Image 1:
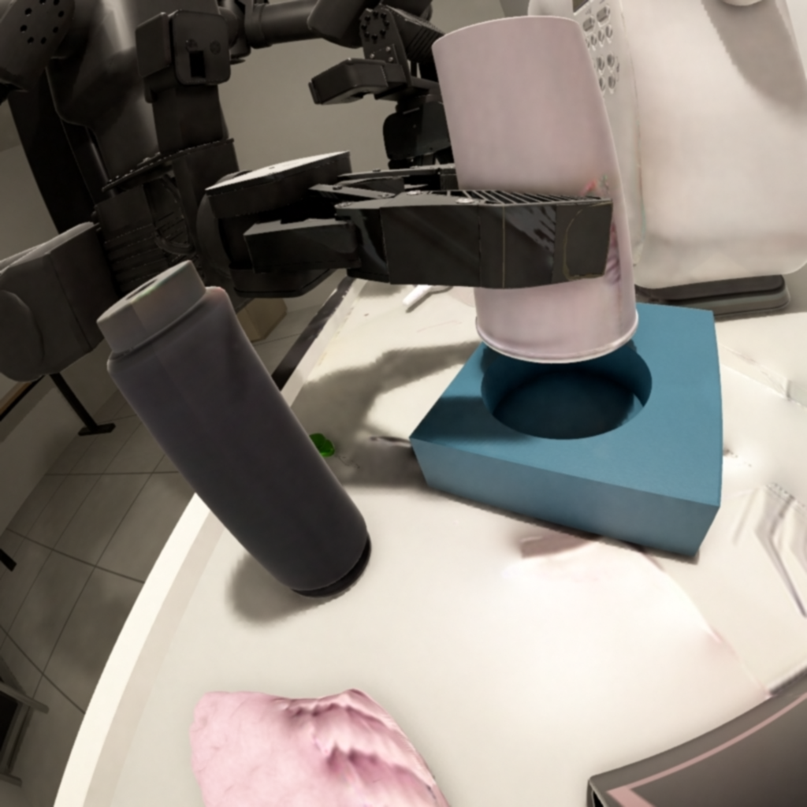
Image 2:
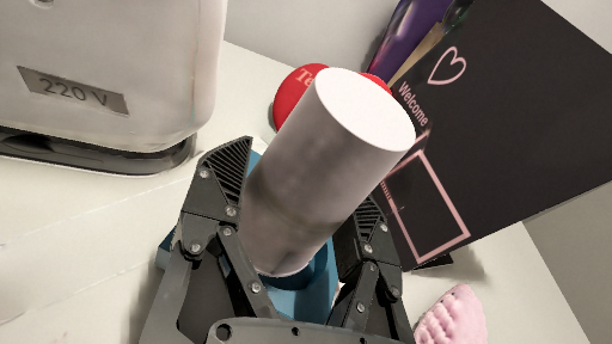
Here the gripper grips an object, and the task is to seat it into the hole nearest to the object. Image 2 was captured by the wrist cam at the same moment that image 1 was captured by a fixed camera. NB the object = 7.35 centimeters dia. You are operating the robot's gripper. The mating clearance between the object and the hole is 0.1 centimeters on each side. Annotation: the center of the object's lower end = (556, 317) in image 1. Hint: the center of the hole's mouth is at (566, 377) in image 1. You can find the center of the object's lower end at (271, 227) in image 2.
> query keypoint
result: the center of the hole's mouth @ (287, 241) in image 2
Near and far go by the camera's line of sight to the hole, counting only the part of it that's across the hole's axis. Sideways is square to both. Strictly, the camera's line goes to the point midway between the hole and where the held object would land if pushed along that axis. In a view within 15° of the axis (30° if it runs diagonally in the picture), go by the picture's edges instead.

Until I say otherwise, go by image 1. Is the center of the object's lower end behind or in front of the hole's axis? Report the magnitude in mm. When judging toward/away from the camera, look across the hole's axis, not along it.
20 mm behind
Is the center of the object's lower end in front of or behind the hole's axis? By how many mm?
20 mm behind
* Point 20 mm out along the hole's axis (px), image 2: (297, 230)
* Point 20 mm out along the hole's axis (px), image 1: (563, 337)
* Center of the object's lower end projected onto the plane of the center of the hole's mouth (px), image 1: (560, 352)
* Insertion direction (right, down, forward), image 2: [-0.44, 0.58, 0.69]
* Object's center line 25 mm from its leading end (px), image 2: (285, 210)
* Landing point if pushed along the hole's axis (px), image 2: (263, 238)
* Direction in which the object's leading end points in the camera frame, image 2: [-0.44, 0.60, 0.67]
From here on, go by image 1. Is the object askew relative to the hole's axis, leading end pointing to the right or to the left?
Left
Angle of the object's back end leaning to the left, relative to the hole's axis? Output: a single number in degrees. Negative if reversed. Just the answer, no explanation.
-2
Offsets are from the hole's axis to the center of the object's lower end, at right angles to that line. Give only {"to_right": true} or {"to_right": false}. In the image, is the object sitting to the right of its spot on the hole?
{"to_right": false}
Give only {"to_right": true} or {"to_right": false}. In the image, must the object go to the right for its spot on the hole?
{"to_right": true}
